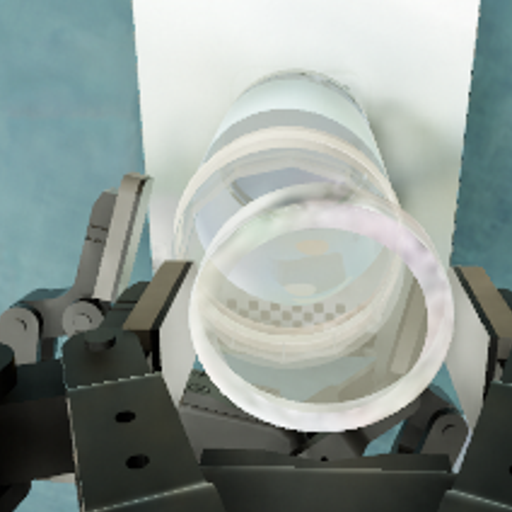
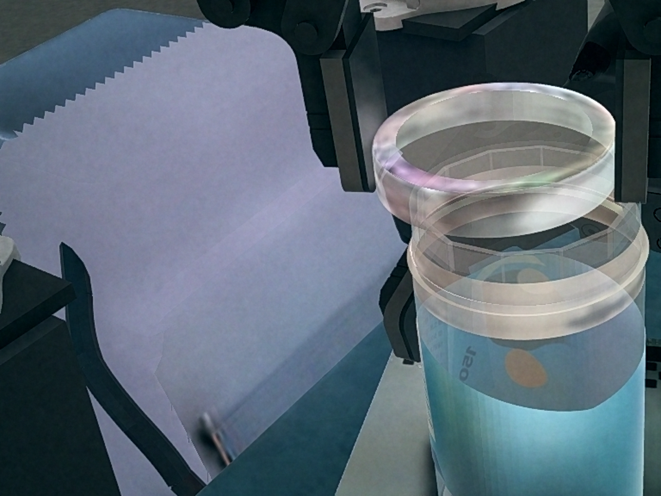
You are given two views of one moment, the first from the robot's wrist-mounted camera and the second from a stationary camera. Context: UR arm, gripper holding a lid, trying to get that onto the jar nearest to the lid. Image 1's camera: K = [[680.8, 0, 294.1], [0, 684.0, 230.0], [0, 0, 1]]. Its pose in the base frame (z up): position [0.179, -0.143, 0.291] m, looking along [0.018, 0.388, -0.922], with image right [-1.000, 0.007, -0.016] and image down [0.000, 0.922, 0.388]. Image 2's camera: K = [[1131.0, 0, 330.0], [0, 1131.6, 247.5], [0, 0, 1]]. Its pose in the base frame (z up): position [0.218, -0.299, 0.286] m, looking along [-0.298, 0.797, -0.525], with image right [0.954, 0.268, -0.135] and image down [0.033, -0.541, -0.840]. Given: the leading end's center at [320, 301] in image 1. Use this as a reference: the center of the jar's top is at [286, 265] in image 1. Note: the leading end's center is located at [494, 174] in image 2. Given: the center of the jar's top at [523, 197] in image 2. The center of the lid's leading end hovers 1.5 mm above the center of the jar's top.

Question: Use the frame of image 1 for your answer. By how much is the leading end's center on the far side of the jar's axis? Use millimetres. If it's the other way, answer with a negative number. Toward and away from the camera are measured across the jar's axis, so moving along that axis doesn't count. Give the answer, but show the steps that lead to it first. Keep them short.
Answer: Image 1: leading end at [320, 301], jar at [286, 265]
Image 2: leading end at [494, 174], jar at [523, 197]
Let g be the gap along the axis, d the offset away from image 1's camera, and s the offset to the right in image 1
s ≈ 7.6 mm
In image 1 it looks 7.4 mm out along the axis: 0.44 g + 0.9 d - 0.05 s = 7.4
In image 2 it looks 5.9 mm out along the axis: 0.86 g + 0.5 d + 0.08 s = 5.9
Solving: g = 1.6 mm, d = 7.9 mm
=> 7.9

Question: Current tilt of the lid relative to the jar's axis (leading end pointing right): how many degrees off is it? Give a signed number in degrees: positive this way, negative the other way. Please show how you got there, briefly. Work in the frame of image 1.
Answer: Leading end at [320, 301]
10 mm back along its center line: [321, 324]
If it were straight, that would be at [321, 324]
The difference has a component of 0.4 px left
At about 4.77 px/mm, that's 0.4 / 4.77 = 0.1 mm
Its back end leans asin(0.1 / 10) = 1° that way, so its leading end points right
=> 1

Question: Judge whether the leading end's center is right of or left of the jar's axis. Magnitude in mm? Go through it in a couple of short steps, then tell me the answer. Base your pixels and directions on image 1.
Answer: Leading end at [320, 301], jar at [286, 265]
Gap along the axis ≈ 1.5 mm
Pushed straight on, it lands at [320, 298]
Its miss has a component of 34.1 px right
Scale that way ≈ 4.48 px/mm
Offset = 34.1 / 4.48 = 7.6 mm
=> 7.6 mm right

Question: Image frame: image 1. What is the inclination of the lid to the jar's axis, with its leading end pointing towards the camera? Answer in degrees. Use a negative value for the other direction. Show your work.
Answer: Leading end at [320, 301]
10 mm back along its center line: [321, 324]
If it were straight, that would be at [321, 324]
The difference has a component of 0.0 px closer to the camera
At about 4.16 px/mm, that's 0.0 / 4.16 = 0.0 mm
Its back end leans asin(0.0 / 10) = 0° that way
=> 0
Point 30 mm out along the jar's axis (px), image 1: [282, 338]
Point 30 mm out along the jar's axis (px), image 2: [516, 75]
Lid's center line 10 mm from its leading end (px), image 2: [492, 135]
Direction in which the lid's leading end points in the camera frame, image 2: [0.13, 0.84, 0.53]
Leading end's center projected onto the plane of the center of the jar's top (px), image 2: [495, 179]
